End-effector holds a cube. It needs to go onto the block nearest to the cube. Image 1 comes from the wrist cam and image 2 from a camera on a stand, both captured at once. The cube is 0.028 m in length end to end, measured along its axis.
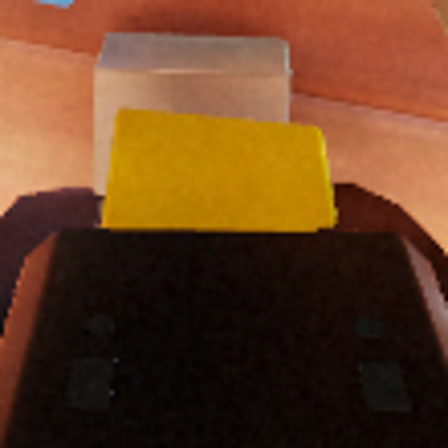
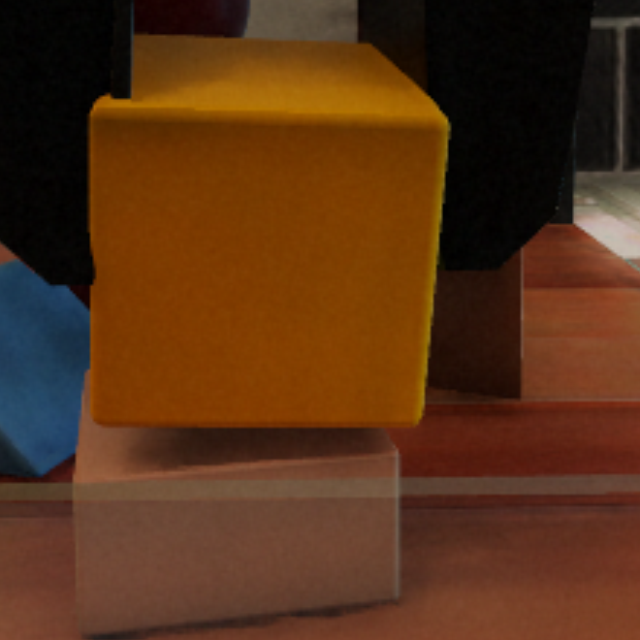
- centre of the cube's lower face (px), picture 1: (207, 196)
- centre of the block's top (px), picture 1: (189, 163)
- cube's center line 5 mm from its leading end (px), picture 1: (207, 221)
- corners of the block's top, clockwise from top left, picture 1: (92, 67), (292, 74), (283, 256), (90, 249)
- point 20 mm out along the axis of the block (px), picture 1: (183, 241)
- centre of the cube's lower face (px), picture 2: (254, 350)
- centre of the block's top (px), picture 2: (225, 404)
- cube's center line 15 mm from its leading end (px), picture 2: (260, 206)
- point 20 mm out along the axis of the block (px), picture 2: (222, 205)
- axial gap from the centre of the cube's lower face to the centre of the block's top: 5.8 mm
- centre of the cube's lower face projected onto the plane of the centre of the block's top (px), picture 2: (255, 408)
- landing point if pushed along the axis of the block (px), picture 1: (208, 175)
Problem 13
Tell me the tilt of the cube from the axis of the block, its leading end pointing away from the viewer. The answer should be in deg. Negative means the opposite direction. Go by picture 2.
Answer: 10.6
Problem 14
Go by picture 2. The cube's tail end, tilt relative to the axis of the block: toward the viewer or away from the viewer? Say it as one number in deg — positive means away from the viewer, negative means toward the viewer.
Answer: -10.6
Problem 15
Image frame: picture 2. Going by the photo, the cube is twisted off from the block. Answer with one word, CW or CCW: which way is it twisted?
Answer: CW
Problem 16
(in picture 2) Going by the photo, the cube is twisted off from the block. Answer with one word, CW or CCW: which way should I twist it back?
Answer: CCW
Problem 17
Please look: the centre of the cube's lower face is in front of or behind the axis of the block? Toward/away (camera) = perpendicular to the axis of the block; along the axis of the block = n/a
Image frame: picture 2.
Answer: in front
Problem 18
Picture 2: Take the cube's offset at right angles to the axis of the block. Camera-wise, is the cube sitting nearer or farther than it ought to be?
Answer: nearer
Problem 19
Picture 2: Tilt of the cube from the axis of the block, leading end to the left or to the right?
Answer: left
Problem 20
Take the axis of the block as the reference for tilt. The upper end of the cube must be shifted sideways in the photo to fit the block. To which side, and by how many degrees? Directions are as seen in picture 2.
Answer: Left, 2.9°
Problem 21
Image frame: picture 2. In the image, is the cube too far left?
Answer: No
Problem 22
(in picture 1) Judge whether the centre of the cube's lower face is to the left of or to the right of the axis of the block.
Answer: right
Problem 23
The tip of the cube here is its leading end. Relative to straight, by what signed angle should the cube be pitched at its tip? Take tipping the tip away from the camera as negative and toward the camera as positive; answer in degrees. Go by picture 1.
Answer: -10.8°
